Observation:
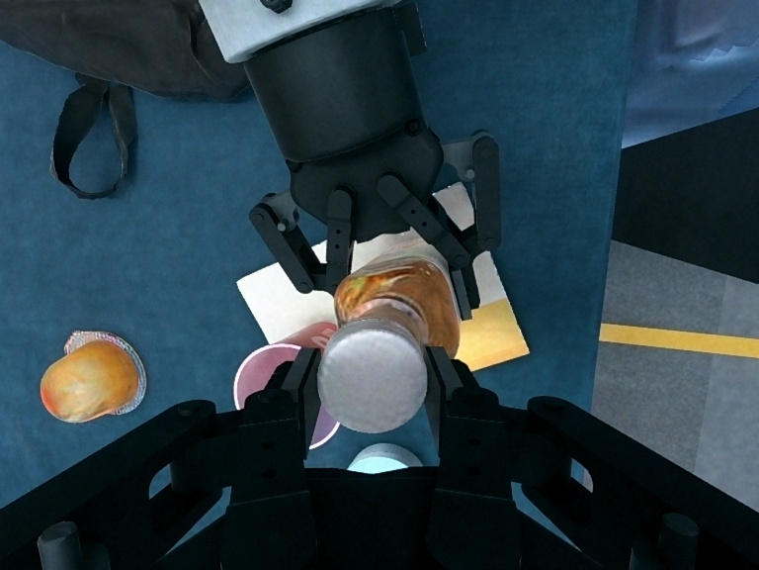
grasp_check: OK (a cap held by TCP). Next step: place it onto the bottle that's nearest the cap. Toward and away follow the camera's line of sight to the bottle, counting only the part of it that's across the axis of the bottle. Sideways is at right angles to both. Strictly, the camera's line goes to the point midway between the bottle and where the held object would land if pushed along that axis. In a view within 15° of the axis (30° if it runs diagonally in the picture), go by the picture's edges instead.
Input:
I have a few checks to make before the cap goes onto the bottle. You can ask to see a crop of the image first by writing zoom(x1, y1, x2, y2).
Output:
zoom(270, 260, 460, 450)
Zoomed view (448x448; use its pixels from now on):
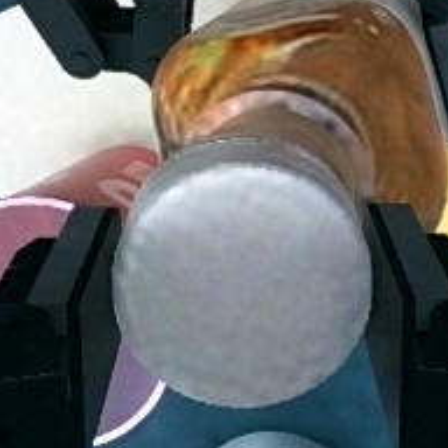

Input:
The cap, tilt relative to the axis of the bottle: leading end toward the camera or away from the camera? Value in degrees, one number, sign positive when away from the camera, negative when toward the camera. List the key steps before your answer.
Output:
Leading end at (242, 247)
10 mm back along its center line: (242, 272)
If it were straight, that would be at (228, 272)
The difference has a component of 6.4 px toward the camera
At about 5.93 px/mm, that's 6.4 / 5.93 = 1.1 mm
Its tail end leans asin(1.1 / 10) = 6° that way, so its leading end points away from the camera
So: 6

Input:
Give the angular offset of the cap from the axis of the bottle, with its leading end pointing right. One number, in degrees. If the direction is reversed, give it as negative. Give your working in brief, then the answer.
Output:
Leading end at (242, 247)
10 mm back along its center line: (242, 272)
If it were straight, that would be at (228, 272)
The difference has a component of 12.2 px right
At about 6.56 px/mm, that's 12.2 / 6.56 = 1.9 mm
Its tail end leans asin(1.9 / 10) = 11° that way, so its leading end points left
So: -11

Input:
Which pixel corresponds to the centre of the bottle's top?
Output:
(262, 208)

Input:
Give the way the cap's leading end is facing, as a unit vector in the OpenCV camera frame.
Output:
[-0.02, -0.20, 0.98]

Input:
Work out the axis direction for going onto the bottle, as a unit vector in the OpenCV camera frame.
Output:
[0.20, -0.20, 0.96]
